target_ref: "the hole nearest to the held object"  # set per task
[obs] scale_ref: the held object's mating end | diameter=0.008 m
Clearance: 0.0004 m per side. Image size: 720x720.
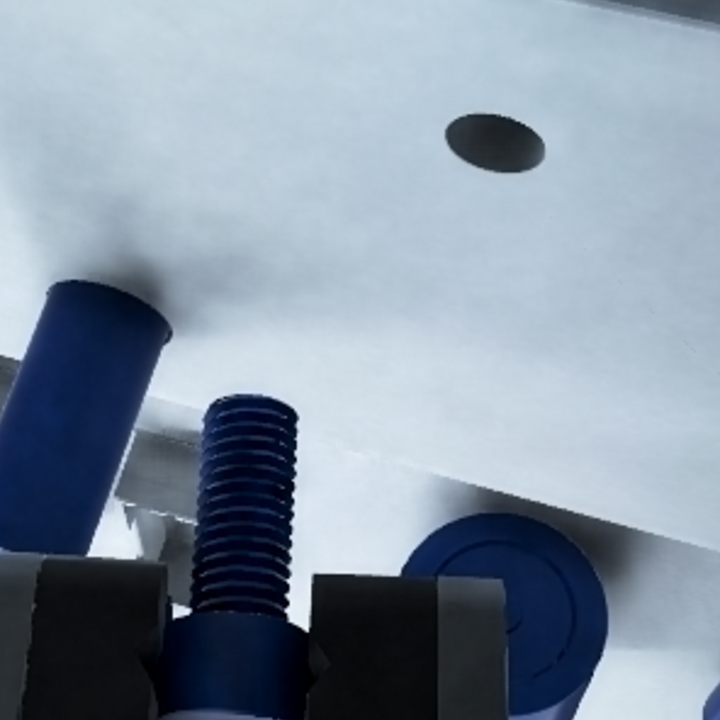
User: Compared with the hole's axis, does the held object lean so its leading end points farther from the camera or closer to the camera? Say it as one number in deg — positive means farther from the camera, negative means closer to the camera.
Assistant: 5
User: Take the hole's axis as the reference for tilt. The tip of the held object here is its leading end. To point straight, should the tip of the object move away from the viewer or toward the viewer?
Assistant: toward
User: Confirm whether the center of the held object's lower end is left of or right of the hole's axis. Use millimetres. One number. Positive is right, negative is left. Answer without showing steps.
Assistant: -13
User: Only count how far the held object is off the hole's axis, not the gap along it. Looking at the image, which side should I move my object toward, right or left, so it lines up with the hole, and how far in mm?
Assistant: Right, 13 mm
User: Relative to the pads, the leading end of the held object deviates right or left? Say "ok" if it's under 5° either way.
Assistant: ok
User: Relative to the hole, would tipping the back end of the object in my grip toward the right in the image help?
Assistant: No
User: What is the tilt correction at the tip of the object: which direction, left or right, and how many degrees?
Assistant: Right, 14°
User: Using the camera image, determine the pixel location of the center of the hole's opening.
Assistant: [495, 144]
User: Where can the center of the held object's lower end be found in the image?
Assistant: [251, 413]
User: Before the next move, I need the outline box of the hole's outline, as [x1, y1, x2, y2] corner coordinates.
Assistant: [447, 114, 543, 173]
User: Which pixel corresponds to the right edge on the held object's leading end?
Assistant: [298, 417]
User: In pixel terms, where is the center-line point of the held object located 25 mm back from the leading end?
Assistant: [233, 695]
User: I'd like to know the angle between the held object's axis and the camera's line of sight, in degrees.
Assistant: 63°
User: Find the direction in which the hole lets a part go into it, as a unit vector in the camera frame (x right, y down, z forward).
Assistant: [0.32, -0.88, 0.36]
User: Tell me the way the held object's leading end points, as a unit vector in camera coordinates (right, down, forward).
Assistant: [0.09, -0.88, 0.46]
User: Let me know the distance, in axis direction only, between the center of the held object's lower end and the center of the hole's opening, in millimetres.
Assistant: 32 mm
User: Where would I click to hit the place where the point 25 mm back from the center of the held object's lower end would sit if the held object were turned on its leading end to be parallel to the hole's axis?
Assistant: [159, 687]
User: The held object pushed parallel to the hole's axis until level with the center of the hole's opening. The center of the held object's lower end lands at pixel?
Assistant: [354, 106]
